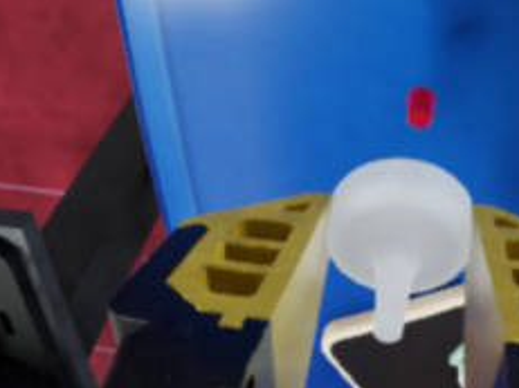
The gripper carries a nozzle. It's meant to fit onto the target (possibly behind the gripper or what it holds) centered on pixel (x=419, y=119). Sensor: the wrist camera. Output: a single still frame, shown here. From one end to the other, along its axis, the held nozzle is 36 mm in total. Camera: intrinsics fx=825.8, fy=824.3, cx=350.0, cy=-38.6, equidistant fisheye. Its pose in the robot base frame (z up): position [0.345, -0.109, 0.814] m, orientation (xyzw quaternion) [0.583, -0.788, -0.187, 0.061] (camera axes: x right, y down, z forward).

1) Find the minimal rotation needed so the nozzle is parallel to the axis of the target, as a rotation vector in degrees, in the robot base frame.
[1, 3, 0]
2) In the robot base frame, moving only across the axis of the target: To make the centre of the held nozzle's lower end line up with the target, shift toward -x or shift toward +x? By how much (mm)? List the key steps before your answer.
Move to the right ≈ 2.0 mm, along [-0.36, -0.93, 0.00]
Move further from the camera ≈ 4.3 mm, along [-0.93, 0.36, 0.00]
x: 2.0 × -0.36 + 4.3 × -0.93 = -4.7 mm
Answer: -x, 4.7 mm
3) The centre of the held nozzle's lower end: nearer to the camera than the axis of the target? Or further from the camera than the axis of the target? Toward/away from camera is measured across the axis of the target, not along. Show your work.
Leading end at [402, 212], target at [419, 119]
Gap along the axis ≈ 46.7 mm
Pushed straight on, it lands at [413, 105]
Its miss has a component of 13.2 px nearer to the camera
Scale that way ≈ 3.08 px/mm
Offset = 13.2 / 3.08 = 4.3 mm
Answer: Nearer
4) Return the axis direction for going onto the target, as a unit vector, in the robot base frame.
[0.00, 0.00, -1.00]
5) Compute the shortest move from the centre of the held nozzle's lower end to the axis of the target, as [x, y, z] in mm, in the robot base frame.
[-4.7, -0.3, 0.0]
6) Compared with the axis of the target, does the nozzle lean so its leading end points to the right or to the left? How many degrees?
0°
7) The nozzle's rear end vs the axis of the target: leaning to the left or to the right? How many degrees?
0°
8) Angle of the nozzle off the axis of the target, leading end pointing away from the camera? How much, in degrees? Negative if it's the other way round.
-4
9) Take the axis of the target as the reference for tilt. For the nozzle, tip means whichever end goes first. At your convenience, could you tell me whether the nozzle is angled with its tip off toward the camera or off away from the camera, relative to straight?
Toward
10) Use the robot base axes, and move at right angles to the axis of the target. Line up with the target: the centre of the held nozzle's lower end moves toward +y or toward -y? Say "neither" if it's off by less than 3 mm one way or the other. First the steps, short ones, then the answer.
Move to the right ≈ 2.0 mm, along [-0.36, -0.93, 0.00]
Move further from the camera ≈ 4.3 mm, along [-0.93, 0.36, 0.00]
y: 2.0 × -0.93 + 4.3 × 0.36 = -0.3 mm
Answer: neither
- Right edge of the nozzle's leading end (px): [473, 219]
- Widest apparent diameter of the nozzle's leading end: 143 px
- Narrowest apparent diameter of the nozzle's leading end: 103 px
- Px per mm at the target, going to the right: 3.6
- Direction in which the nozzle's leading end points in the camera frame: [0.12, -0.42, 0.90]
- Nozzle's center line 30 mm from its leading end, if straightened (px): [390, 306]
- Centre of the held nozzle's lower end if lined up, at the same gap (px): [409, 227]
